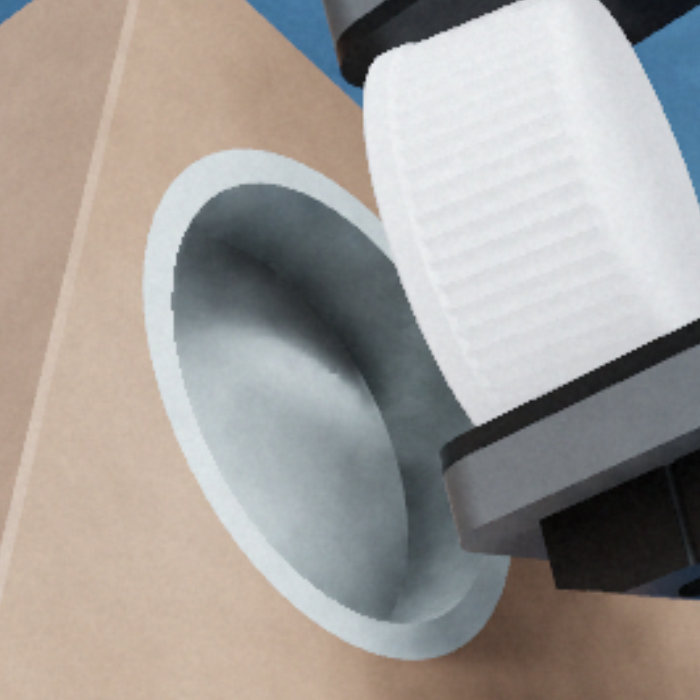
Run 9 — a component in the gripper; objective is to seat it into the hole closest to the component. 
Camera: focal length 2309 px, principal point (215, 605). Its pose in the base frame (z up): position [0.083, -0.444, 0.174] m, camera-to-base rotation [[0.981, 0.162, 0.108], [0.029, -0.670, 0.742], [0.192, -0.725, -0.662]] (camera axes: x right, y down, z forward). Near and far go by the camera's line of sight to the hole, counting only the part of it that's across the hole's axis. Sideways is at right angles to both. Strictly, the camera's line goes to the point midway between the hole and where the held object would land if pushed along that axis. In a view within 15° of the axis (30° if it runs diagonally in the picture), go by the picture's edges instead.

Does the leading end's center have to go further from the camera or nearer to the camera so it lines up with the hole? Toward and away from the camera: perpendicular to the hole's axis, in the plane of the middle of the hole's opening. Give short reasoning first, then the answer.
Leading end at (462, 261), hole at (341, 399)
Gap along the axis ≈ 15.8 mm
Pushed straight in, it lands at (302, 349)
Its miss has a component of 10.6 px nearer to the camera
Scale that way ≈ 7.05 px/mm
Offset = 10.6 / 7.05 = 1.5 mm
Answer: further
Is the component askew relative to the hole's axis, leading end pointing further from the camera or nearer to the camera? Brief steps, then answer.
If it were straight, the component would be seen about 61° from end-on
It's seen about 74° from end-on
Its back end leans 74 - 61 = 13° further from the camera, so its leading end points nearer to the camera
Answer: nearer
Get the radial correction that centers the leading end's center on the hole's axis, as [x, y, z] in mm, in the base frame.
[3.8, -1.3, -3.1]
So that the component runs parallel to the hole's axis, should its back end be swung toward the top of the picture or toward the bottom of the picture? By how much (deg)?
7° up
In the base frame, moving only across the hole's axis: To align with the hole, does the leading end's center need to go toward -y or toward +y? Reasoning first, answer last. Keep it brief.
Move toward the bottom of the picture ≈ 4.8 mm, along [0.61, -0.53, -0.59]
Move further from the camera ≈ 1.5 mm, along [0.54, 0.82, -0.18]
y: 4.8 × -0.53 + 1.5 × 0.82 = -1.3 mm
Answer: -y
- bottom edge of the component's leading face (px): (539, 464)
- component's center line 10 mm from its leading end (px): (589, 212)
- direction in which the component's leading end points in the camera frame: [-0.86, 0.29, 0.41]
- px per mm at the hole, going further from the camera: 7.0
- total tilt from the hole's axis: 15°
